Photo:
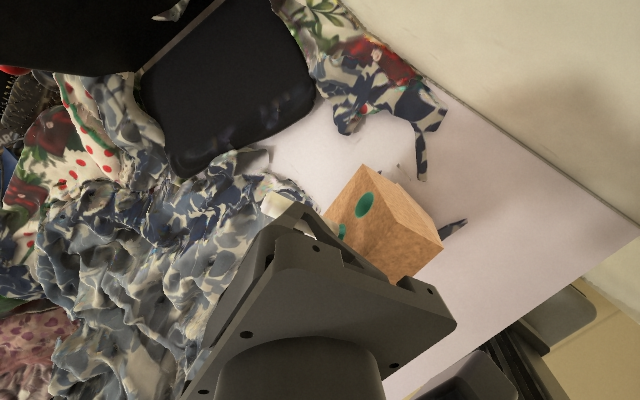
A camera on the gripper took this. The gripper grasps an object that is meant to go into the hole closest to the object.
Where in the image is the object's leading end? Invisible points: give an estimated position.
(335, 234)
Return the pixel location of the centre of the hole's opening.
(337, 236)
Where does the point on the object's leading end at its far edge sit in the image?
(332, 233)
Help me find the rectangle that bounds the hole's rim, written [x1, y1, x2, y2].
[330, 224, 345, 248]
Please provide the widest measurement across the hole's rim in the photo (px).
25
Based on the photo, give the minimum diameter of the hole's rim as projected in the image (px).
11
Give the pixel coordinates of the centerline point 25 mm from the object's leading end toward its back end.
(306, 220)
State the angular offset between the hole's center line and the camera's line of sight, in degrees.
63
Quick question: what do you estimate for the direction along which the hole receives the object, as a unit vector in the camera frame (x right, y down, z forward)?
[0.83, 0.44, 0.33]
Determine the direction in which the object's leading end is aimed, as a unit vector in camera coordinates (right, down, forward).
[0.86, 0.44, 0.26]
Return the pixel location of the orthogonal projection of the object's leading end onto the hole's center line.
(334, 234)
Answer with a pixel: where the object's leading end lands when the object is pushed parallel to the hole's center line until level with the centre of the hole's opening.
(338, 236)
